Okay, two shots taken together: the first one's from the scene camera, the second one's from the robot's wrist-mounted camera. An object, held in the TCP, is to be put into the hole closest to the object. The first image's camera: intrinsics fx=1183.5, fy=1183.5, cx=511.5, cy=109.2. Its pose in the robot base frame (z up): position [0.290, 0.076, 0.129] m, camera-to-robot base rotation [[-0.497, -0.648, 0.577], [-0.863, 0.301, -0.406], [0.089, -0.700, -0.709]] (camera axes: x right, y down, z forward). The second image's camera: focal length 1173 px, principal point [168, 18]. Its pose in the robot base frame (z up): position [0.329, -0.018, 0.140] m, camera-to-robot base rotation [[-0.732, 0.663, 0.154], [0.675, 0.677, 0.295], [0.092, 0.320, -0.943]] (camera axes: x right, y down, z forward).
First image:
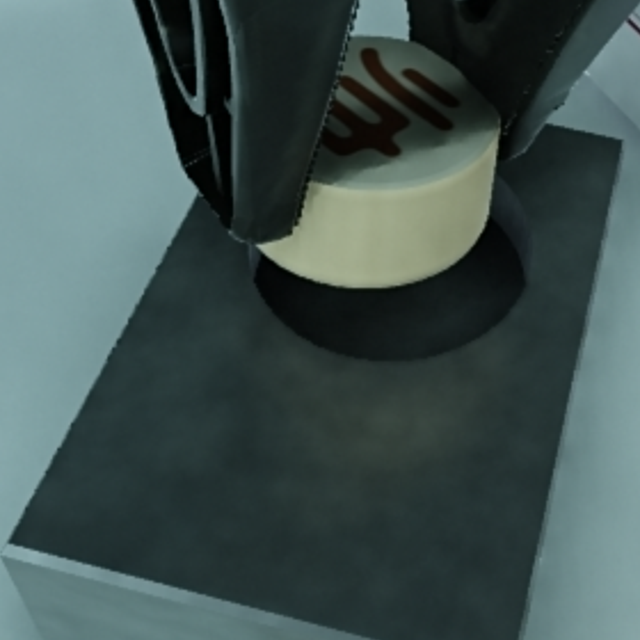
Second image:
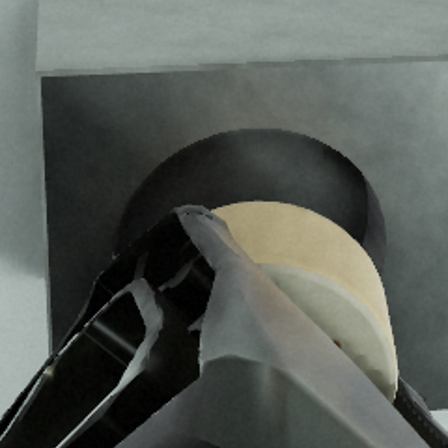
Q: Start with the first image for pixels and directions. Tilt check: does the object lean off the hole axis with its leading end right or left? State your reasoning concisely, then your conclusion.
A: Leading end at [364, 204]
10 mm back along its center line: [369, 125]
If it were straight, that would be at [364, 136]
The difference has a component of 4.0 px right
At about 10.65 px/mm, that's 4.0 / 10.65 = 0.4 mm
Its back end leans asin(0.4 / 10) = 2° that way, so its leading end points left
Answer: Left

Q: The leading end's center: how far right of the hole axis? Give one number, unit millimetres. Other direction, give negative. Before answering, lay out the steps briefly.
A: Leading end at [364, 204], hole at [392, 239]
Gap along the axis ≈ 5.1 mm
Pushed straight in, it lands at [364, 236]
Its miss has a component of 28.1 px left
Scale that way ≈ 9.76 px/mm
Offset = 28.1 / 9.76 = 2.9 mm
Answer: -2.9

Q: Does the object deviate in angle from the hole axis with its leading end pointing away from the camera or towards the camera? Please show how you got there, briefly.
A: If it were straight, the object would be seen about 40° from end-on
It's seen about 49° from end-on
Its back end leans 49 - 40 = 9° away from the camera, so its leading end points towards the camera
Answer: Towards
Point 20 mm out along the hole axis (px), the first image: [396, 103]
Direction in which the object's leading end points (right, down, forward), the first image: [-0.11, 0.80, 0.59]
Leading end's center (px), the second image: [262, 304]
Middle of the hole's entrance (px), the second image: [250, 254]
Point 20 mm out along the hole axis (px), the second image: [286, 368]
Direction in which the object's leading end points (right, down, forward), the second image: [0.07, -0.33, 0.94]
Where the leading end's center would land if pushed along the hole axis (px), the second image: [254, 278]
